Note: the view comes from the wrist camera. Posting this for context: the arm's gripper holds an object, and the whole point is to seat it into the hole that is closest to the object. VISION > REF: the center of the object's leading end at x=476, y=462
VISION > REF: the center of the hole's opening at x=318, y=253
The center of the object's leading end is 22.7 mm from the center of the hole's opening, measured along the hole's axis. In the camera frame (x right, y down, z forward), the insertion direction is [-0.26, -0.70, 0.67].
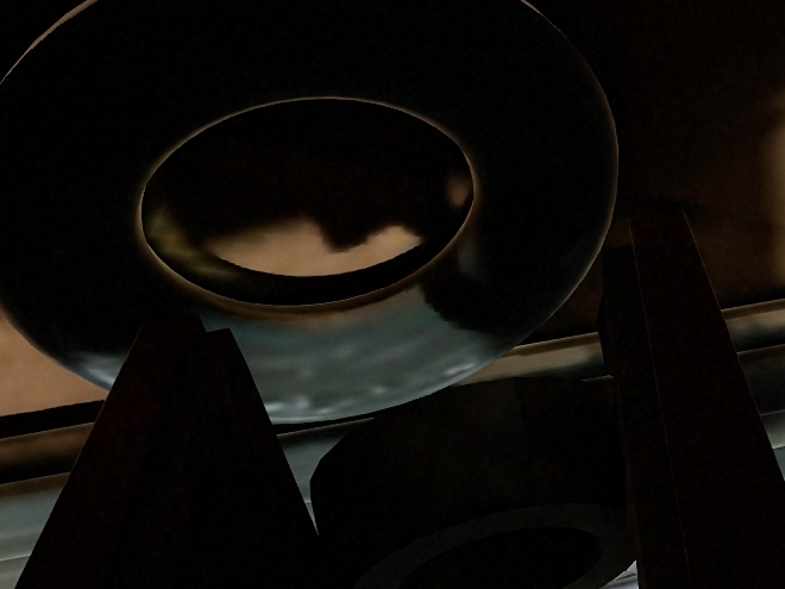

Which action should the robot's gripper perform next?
Tilt the object's tail end 8.4° toward the camera, pivoting on its leading end. Move the object 9 mm left. Then push it straight in.
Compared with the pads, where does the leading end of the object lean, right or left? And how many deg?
Left, 5.8°
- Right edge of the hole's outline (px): x=522, y=218
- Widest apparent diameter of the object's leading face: 334 px
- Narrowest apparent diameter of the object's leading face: 142 px
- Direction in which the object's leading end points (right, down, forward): [-0.26, -0.79, 0.55]
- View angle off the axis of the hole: 46.8°
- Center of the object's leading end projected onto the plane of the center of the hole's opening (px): x=427, y=231
